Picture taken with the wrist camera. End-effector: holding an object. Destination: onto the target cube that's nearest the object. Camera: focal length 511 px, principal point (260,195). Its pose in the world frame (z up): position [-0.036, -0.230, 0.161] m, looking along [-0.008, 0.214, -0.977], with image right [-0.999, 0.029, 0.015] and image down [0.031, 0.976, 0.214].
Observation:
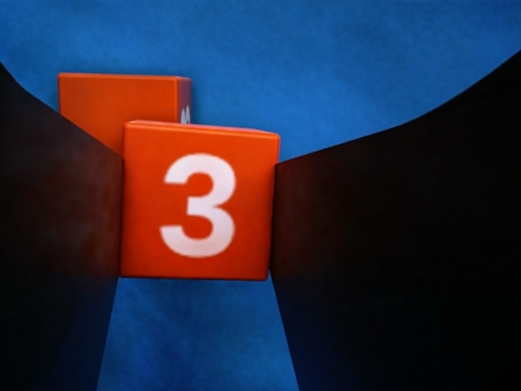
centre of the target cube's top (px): (118,135)
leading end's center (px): (192,184)
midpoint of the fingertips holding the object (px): (190,183)
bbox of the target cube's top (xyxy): [55, 72, 178, 195]
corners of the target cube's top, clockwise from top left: (55,72), (178,76), (178,195), (61,192)
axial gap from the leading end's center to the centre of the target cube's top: 4.4 mm
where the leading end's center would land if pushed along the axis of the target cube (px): (194,181)
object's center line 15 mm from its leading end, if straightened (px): (185,198)

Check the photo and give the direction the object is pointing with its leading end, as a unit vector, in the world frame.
[0.16, 0.05, -0.99]

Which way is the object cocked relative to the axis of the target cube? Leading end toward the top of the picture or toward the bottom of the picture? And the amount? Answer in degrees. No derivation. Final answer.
3° down

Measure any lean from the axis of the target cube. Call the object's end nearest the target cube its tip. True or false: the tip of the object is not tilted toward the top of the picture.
True

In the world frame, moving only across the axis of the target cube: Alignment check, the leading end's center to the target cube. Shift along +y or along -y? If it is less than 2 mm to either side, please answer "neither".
-y

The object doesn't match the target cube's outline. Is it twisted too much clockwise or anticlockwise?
clockwise

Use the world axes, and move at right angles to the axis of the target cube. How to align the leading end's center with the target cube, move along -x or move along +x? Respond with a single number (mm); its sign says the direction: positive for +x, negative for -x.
18.4

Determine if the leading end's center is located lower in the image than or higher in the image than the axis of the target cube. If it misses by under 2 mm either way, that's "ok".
lower

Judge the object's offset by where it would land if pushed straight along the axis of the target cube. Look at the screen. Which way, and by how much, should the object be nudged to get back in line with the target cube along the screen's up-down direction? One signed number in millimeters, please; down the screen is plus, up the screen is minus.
-11.8 mm

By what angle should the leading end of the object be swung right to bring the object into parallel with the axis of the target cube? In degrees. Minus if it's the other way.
9

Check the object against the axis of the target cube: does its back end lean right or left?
right

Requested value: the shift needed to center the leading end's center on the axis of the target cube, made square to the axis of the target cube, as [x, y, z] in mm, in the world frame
[18.4, -12.4, 0.0]

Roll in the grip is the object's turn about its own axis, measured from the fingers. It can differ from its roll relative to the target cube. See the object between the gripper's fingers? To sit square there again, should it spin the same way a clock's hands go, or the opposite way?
It should spin the opposite way to a clock's hands, by 2°.

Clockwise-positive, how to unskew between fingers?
-2°
